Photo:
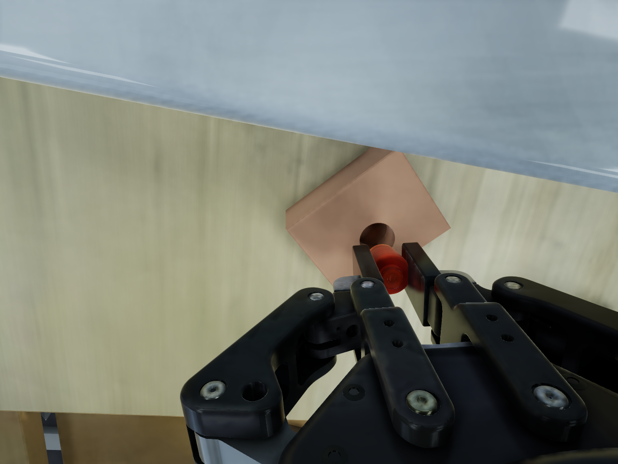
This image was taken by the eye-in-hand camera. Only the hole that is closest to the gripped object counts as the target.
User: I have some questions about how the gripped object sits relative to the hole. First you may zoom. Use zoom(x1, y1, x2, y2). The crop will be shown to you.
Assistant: zoom(340, 210, 440, 310)
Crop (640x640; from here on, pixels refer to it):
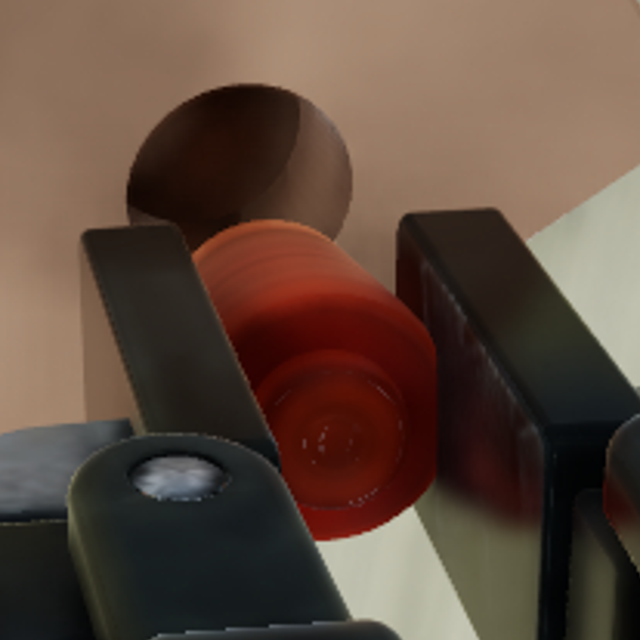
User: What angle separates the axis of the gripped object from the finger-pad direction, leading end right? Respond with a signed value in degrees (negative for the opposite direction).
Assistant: +1
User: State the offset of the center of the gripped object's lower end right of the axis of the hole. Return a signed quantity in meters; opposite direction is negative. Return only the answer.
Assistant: -0.0001
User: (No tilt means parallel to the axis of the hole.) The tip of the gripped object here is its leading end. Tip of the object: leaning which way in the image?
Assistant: Right
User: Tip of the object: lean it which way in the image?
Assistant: Left
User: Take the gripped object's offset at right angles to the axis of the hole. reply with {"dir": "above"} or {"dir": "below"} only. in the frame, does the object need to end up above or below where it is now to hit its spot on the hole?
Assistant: {"dir": "above"}
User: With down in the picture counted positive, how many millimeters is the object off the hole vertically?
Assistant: 6.2 mm
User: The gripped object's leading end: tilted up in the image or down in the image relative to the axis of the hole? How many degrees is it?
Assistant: Down, 6°
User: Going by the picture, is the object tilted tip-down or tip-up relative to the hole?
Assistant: tip-down
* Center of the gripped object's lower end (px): (265, 313)
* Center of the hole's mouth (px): (239, 192)
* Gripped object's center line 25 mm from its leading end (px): (326, 425)
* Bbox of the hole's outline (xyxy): [126, 83, 352, 297]
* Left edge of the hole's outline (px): (126, 194)
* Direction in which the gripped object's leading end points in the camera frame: [0.02, -0.24, 0.97]
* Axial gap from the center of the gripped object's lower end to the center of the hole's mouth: 0.0107 m
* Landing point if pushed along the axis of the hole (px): (233, 261)
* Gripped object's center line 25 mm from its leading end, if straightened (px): (354, 461)
